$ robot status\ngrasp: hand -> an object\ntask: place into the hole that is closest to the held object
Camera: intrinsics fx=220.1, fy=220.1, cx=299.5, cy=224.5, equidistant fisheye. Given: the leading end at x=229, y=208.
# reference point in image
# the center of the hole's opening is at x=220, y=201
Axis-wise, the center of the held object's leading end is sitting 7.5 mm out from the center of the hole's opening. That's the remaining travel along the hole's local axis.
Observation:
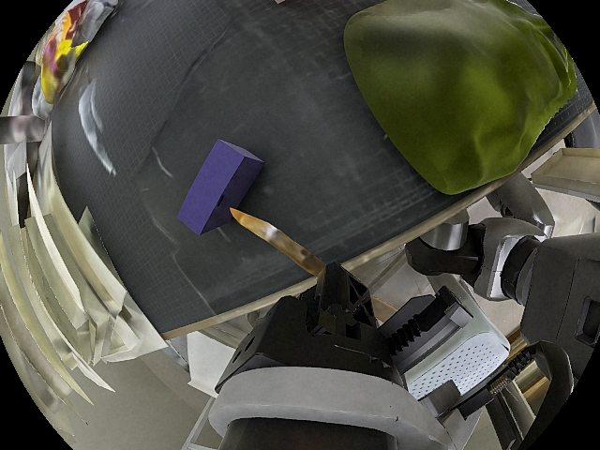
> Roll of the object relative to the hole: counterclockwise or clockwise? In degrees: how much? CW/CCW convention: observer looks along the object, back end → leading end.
Hard to tell from this view: probably between 25.0 degrees clockwise and 15.0 degrees counterclockwise. A closer look or another angle would help.
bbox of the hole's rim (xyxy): [216, 194, 224, 206]

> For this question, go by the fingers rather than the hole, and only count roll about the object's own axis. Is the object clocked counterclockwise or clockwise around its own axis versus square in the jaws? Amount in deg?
Unclear from this view: probably between 12.0 degrees clockwise and 29.0 degrees counterclockwise. I'd look again from closer, or from another side.

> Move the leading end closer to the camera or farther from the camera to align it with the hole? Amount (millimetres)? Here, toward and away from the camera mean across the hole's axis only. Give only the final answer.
1.9 mm closer
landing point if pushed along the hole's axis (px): x=221, y=201
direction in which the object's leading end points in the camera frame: [-0.81, -0.58, -0.04]
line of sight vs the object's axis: 74.8 degrees
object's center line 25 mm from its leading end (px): x=258, y=229
